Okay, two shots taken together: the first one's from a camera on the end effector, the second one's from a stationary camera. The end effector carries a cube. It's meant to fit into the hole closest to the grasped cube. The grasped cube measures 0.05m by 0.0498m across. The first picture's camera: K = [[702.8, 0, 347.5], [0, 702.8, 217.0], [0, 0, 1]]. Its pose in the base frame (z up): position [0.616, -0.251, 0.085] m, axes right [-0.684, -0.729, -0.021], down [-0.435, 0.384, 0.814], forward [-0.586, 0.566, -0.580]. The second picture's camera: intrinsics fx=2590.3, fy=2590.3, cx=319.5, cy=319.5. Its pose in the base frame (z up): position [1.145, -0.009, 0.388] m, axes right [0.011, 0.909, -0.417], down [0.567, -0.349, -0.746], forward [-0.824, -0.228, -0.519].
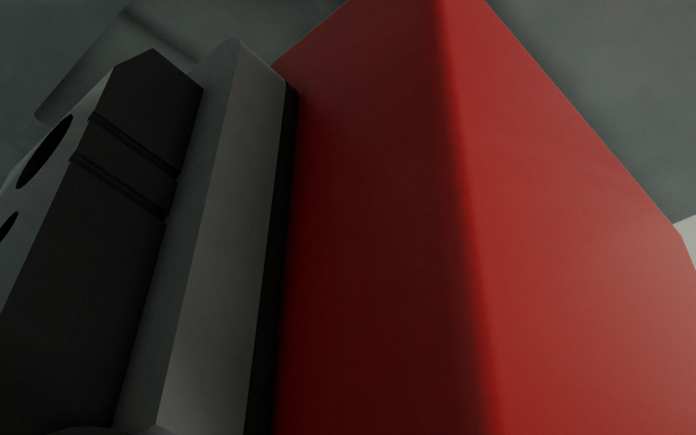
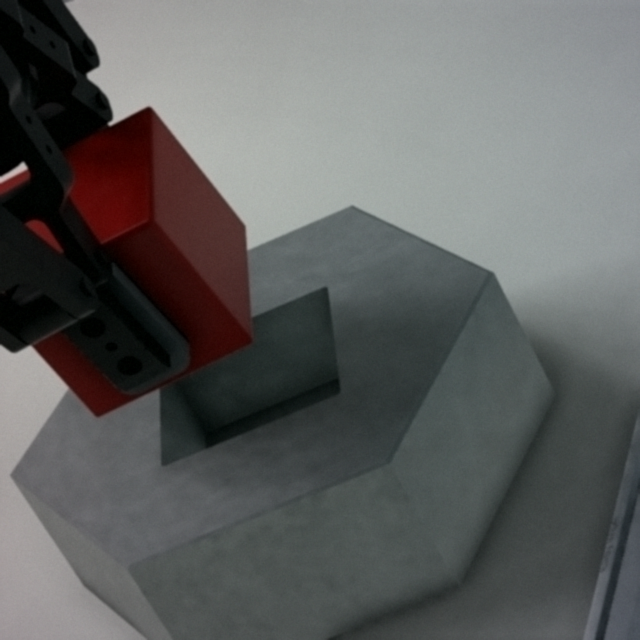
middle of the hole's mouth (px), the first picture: [291, 116]
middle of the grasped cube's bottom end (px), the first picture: [392, 218]
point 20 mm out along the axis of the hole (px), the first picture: [280, 233]
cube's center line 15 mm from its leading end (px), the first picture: [394, 319]
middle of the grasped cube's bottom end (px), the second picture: [173, 321]
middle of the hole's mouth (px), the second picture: [246, 374]
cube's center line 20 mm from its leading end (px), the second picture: [133, 274]
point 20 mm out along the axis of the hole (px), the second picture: [214, 319]
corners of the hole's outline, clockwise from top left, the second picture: [158, 356], [327, 285], [340, 393], [161, 467]
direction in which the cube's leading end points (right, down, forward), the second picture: [0.50, 0.63, 0.59]
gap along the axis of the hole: 20 mm
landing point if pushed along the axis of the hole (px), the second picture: [205, 375]
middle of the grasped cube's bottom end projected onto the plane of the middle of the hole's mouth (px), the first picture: [389, 98]
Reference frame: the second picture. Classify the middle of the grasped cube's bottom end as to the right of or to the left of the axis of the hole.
left
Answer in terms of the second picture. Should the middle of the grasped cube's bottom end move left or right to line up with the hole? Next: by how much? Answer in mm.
10 mm right
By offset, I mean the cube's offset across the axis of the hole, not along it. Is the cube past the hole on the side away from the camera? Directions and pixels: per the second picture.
Yes
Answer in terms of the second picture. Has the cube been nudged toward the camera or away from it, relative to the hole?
Away from it
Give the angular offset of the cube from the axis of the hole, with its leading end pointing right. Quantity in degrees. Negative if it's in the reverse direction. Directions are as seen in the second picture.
7.7
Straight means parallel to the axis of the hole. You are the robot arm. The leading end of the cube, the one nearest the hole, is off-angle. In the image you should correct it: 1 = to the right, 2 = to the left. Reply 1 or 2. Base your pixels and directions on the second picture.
2
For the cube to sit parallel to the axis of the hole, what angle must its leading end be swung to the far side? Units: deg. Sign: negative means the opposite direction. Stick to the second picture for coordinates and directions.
-4.7
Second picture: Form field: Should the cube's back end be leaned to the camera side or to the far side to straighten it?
The back end should be leaned 4.7° to the far side.
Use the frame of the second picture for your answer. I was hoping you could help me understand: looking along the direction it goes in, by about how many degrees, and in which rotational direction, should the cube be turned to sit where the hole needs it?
3.7° counterclockwise
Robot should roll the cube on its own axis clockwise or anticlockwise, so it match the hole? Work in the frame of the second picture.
anticlockwise
